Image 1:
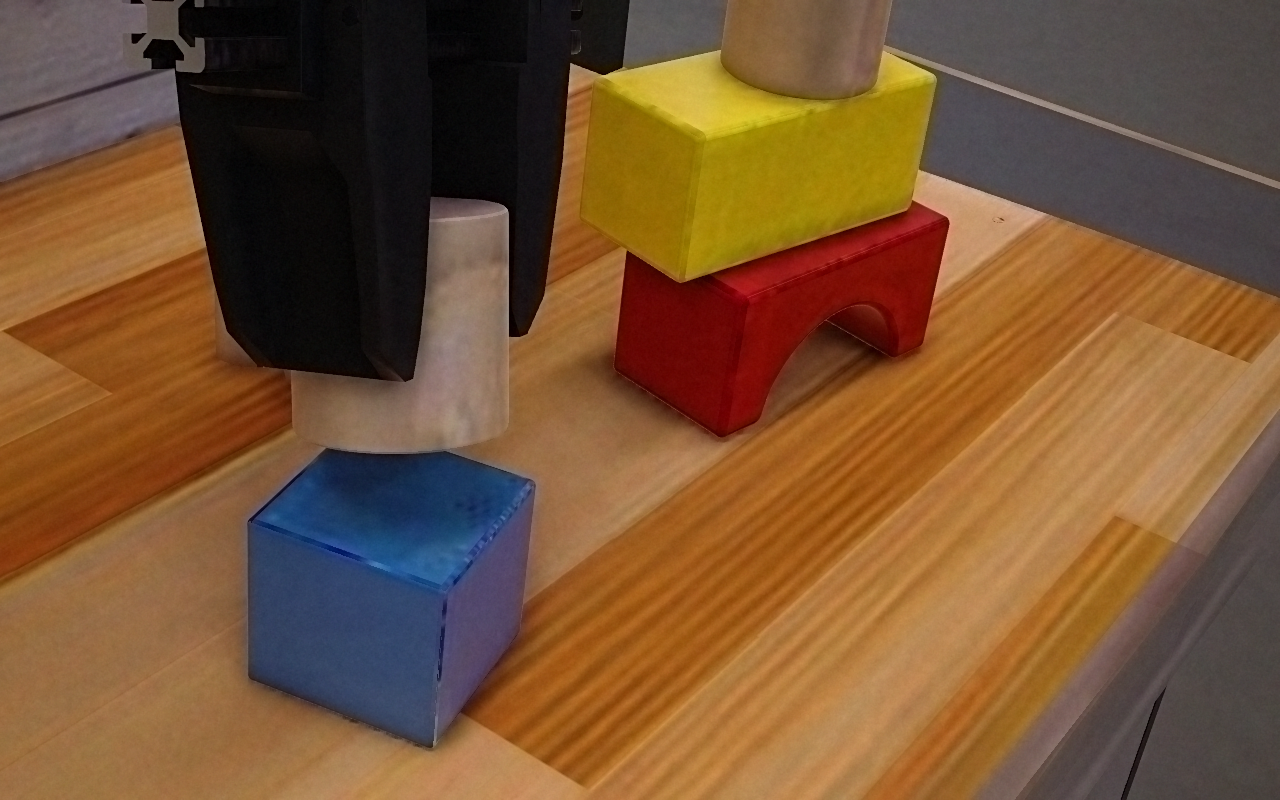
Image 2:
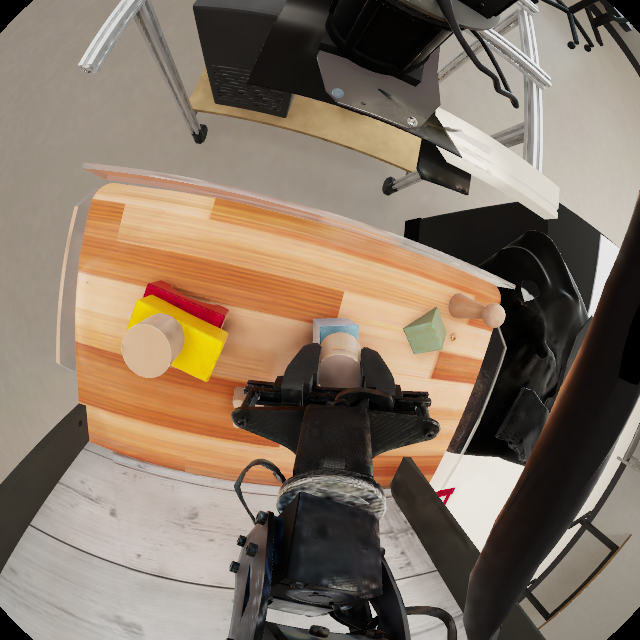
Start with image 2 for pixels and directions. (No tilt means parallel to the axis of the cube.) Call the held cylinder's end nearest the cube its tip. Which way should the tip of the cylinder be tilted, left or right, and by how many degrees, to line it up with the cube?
Left, 16 degrees

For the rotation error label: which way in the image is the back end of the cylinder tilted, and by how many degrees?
Left, 16°

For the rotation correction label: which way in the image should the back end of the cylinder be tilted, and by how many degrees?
Right, 16°

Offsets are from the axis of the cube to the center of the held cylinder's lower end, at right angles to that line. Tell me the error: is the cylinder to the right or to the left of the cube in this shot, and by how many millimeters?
To the left, 2.0 millimeters

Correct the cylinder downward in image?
No

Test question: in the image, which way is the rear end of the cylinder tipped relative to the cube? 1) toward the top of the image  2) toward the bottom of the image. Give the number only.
2

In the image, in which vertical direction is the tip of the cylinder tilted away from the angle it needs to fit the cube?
Up

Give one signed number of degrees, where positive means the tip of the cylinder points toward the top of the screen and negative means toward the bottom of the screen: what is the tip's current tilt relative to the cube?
11
